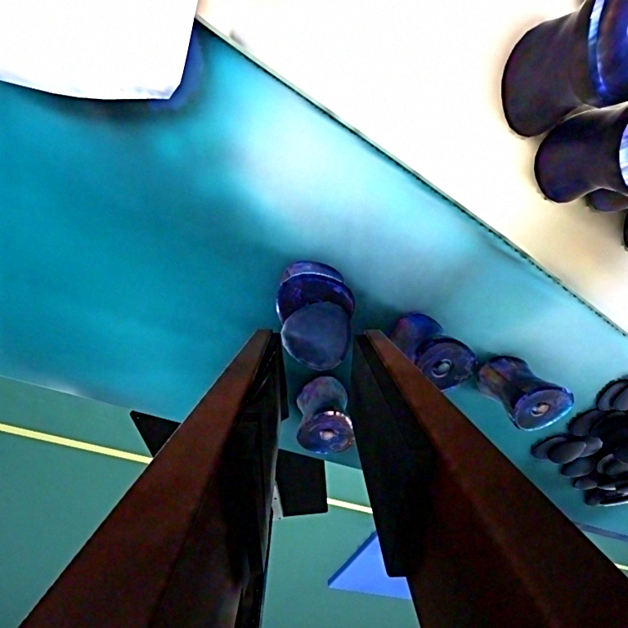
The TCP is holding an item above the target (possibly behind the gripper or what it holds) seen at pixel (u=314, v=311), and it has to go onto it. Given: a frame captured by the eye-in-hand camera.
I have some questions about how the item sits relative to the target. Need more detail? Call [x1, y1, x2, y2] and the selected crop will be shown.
[210, 250, 380, 420]
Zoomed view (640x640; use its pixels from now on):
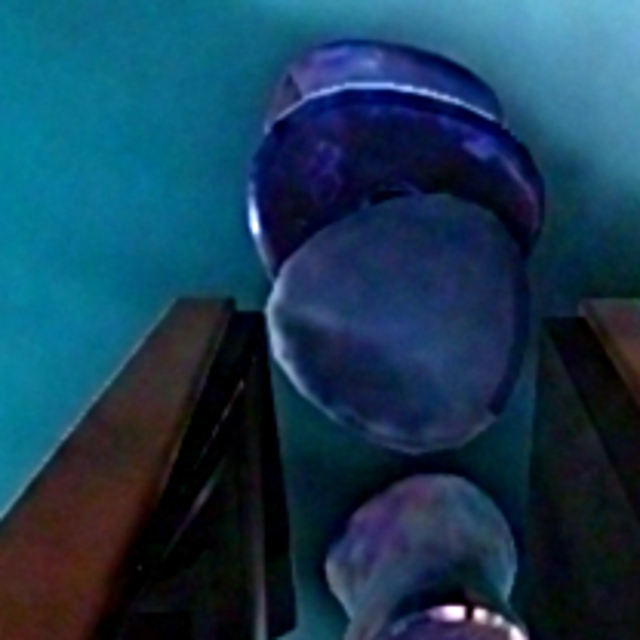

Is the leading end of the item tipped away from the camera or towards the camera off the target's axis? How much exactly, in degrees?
Away, 16°

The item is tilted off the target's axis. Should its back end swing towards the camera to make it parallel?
No

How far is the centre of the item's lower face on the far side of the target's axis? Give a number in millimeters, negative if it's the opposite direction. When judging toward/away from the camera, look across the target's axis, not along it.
6

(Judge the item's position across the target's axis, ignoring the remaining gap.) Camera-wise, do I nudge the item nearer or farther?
nearer

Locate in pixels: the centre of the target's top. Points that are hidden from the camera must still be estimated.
[392, 231]

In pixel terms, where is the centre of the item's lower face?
[405, 320]

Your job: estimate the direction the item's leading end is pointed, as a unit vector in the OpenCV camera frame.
[-0.03, -0.12, 0.99]

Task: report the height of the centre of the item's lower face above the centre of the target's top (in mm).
3 mm

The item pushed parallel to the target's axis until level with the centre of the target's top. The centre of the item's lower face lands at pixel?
[403, 300]
